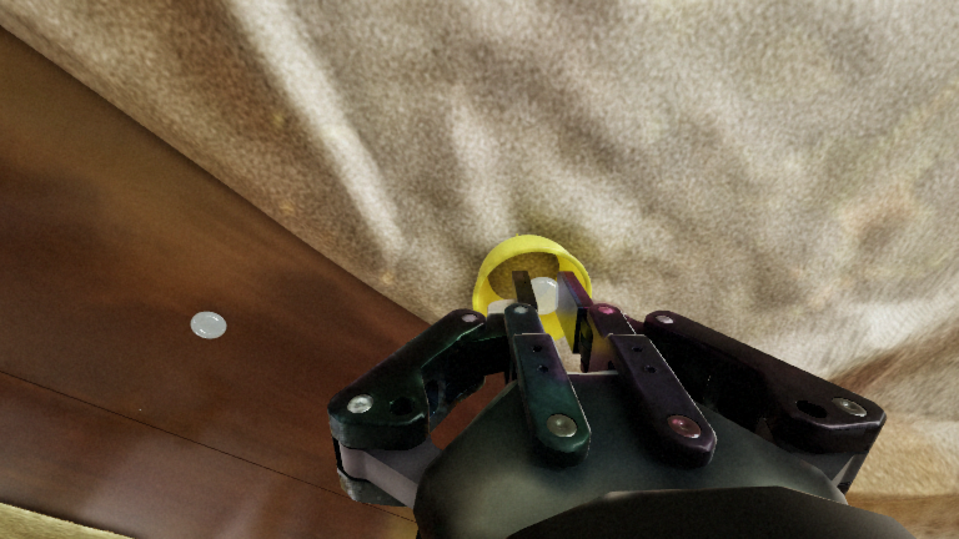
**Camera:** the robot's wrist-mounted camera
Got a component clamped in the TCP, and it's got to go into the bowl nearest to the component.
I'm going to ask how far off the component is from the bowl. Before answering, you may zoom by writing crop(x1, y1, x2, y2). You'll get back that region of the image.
crop(400, 170, 630, 400)
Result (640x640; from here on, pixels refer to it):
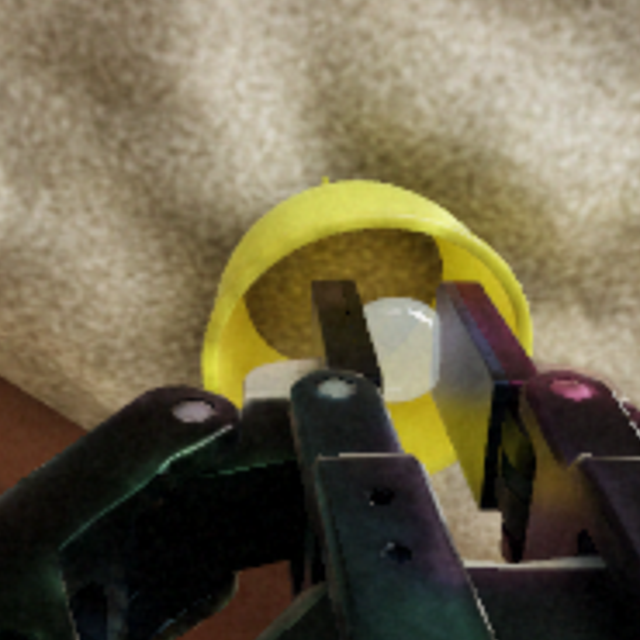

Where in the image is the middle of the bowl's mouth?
(368, 365)

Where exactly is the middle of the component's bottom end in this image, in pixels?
(390, 342)

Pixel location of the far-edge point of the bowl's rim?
(405, 475)

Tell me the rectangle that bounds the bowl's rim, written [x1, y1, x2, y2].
[216, 229, 518, 482]

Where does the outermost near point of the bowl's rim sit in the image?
(325, 237)

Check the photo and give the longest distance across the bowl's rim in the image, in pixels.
305 px

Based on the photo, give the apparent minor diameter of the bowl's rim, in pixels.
249 px

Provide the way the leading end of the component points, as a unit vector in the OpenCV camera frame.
[-0.01, -0.36, 0.93]

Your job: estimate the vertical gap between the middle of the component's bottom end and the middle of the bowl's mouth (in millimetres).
2.5 mm

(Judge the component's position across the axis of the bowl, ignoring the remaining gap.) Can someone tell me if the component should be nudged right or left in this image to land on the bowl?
It should be nudged left.

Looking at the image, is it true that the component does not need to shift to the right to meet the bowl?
Yes

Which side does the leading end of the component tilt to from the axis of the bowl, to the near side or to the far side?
Far side

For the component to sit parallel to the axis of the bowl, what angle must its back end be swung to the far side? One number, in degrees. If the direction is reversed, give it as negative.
8.1

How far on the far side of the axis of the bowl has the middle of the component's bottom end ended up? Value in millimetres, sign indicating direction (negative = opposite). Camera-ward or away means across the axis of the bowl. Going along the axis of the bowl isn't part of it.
-5.0
